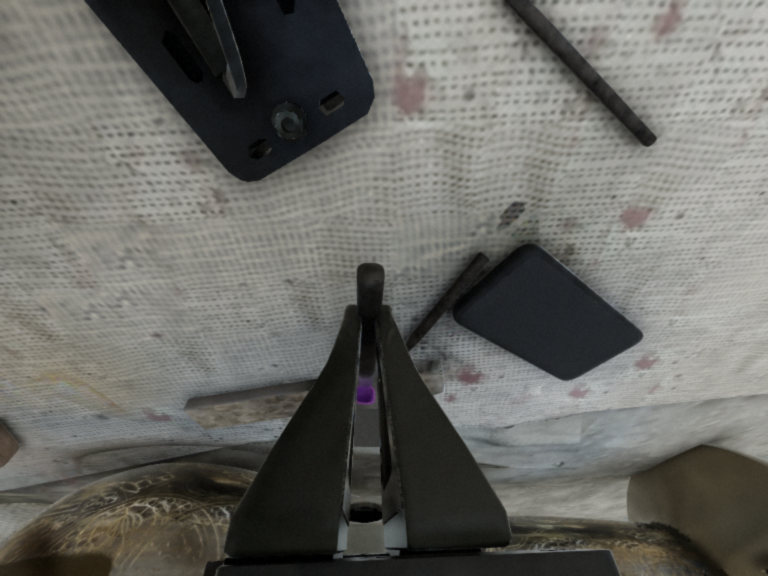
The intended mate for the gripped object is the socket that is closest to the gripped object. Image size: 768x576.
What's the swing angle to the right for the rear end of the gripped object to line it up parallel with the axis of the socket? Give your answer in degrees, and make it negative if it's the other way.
4

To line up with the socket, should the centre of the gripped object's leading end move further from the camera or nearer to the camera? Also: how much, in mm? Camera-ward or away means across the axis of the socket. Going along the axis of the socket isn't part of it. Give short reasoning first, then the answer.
Leading end at [365, 385], socket at [364, 394]
Gap along the axis ≈ 4.8 mm
Pushed straight in, it lands at [364, 390]
Its miss has a component of 4.3 px further from the camera
Scale that way ≈ 1.58 px/mm
Offset = 4.3 / 1.58 = 2.7 mm
Final answer: nearer, 2.7 mm

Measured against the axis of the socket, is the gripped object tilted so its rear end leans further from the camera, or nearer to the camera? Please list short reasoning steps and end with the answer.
Leading end at [365, 385]
50 mm back along its center line: [367, 340]
If it were straight, that would be at [380, 322]
The difference has a component of 18.4 px nearer to the camera
At about 1.65 px/mm, that's 18.4 / 1.65 = 11.2 mm
Its rear end leans asin(11.2 / 50) = 13° that way, so its leading end points further from the camera
Final answer: nearer

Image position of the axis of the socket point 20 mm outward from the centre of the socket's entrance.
[369, 373]

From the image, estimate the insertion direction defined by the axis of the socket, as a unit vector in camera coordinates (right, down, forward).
[-0.17, 0.77, 0.62]

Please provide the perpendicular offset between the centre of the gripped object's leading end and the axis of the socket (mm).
2.8 mm
